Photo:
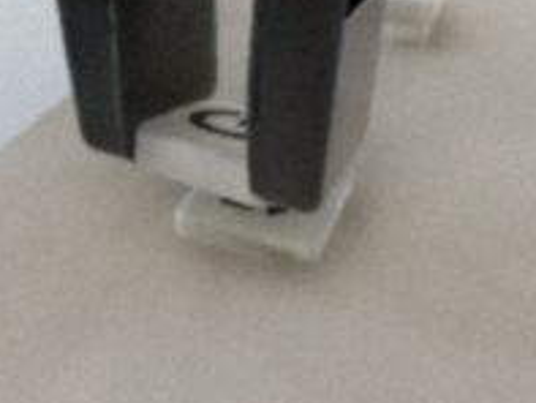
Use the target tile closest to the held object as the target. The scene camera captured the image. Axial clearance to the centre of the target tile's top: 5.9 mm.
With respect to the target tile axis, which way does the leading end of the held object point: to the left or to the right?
left
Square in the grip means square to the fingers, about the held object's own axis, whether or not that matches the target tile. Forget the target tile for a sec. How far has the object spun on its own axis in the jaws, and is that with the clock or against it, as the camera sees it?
8 degrees with the clock
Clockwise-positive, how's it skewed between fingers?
+8°
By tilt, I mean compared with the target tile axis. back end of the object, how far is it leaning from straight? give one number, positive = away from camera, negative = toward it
+16°
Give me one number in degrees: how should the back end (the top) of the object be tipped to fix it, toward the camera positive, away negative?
+16°
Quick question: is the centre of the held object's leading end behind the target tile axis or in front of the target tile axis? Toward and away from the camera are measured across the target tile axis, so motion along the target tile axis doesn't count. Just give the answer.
in front
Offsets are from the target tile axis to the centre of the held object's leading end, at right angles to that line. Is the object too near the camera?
Yes
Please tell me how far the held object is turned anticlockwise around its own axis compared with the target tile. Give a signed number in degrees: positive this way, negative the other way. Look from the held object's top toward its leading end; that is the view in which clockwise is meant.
-8
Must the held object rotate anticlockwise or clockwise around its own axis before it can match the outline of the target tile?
anticlockwise
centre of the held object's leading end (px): (231, 164)
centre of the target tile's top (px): (268, 186)
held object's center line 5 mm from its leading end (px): (235, 125)
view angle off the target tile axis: 52°
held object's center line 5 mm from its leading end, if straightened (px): (228, 130)
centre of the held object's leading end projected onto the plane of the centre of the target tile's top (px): (233, 200)
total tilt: 19°
